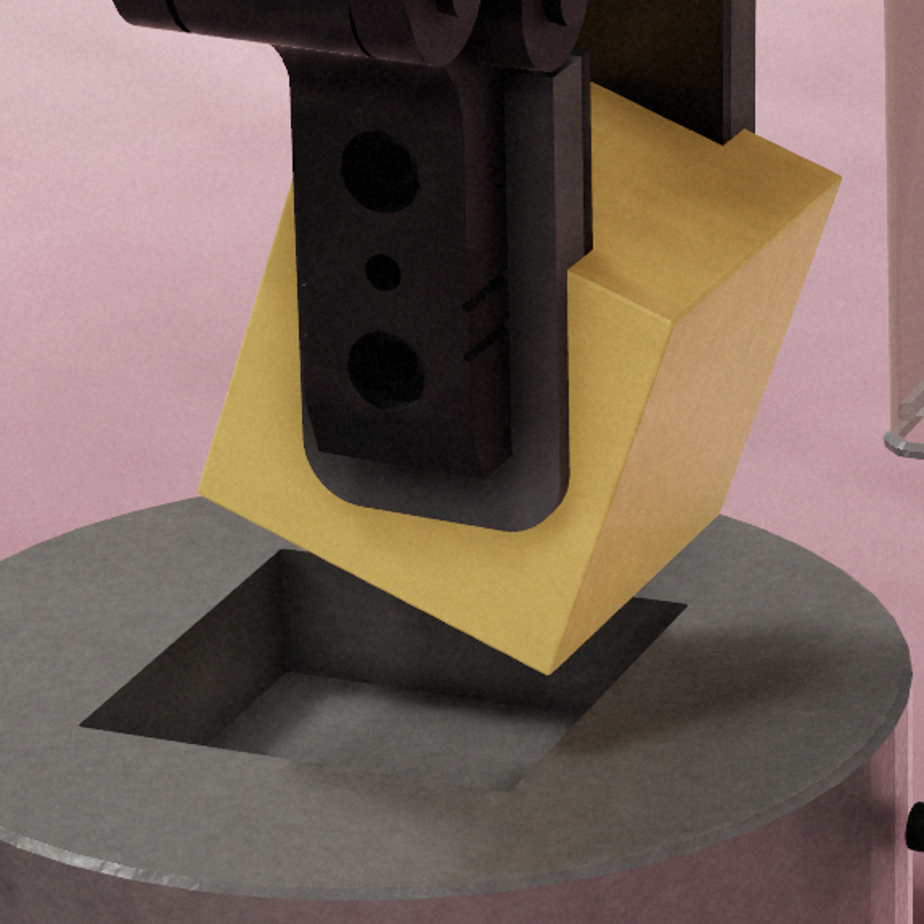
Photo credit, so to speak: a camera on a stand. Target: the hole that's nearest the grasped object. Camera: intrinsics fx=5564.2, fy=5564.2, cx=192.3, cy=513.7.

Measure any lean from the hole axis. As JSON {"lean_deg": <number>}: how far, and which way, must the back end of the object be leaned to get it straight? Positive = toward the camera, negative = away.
{"lean_deg": -10}
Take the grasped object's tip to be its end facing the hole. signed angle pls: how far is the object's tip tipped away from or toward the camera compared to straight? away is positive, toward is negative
+10°
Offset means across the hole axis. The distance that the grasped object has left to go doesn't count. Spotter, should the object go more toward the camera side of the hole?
No
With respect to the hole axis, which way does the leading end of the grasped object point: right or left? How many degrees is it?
left, 17 degrees
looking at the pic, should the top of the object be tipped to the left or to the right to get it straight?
left
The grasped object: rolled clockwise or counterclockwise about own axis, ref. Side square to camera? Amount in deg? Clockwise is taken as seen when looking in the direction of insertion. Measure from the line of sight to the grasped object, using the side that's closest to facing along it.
clockwise, 17 degrees
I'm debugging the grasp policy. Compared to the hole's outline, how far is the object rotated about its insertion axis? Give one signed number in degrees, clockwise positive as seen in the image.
2°
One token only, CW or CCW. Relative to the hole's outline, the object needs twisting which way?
CCW
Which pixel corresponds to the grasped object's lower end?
(462, 504)
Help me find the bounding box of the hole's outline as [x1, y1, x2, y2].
[76, 548, 689, 793]
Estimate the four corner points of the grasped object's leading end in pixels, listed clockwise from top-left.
(194, 493), (384, 344), (720, 514), (548, 678)
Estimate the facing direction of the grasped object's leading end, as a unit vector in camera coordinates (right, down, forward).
[-0.25, 0.82, 0.52]
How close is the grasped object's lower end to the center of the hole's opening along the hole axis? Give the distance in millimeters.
15 mm
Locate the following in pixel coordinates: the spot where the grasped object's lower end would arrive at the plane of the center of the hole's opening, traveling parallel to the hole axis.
(468, 675)
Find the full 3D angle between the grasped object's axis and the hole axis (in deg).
20 degrees
